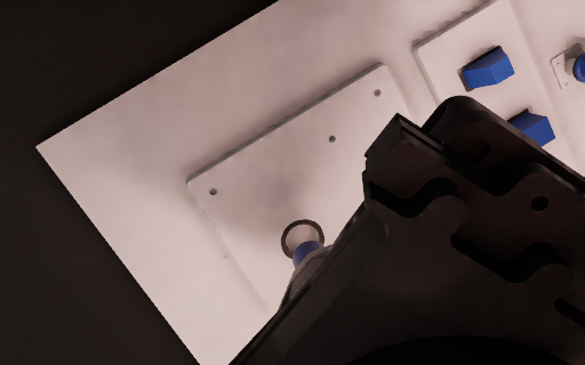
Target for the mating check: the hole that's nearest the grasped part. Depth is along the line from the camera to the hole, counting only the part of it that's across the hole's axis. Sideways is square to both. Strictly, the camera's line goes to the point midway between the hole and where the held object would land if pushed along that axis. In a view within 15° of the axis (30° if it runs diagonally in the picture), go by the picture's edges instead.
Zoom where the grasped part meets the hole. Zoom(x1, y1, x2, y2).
zoom(240, 180, 360, 300)
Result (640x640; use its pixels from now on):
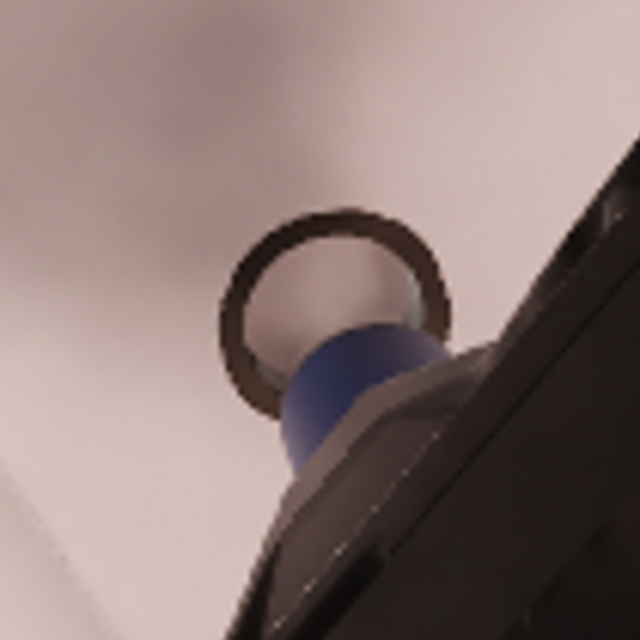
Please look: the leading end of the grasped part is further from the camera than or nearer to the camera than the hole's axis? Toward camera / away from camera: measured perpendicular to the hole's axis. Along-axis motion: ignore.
Nearer
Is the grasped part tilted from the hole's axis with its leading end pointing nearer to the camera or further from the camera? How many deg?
Further, 4°
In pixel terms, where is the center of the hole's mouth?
(335, 323)
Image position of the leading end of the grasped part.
(377, 416)
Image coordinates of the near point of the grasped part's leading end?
(335, 331)
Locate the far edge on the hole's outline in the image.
(372, 400)
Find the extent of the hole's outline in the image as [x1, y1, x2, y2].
[243, 237, 424, 409]
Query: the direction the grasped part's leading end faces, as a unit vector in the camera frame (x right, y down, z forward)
[-0.12, -0.18, 0.98]
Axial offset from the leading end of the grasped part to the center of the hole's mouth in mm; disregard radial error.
32 mm
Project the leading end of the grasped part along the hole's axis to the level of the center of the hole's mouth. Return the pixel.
(312, 284)
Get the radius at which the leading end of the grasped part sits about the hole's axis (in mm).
4 mm
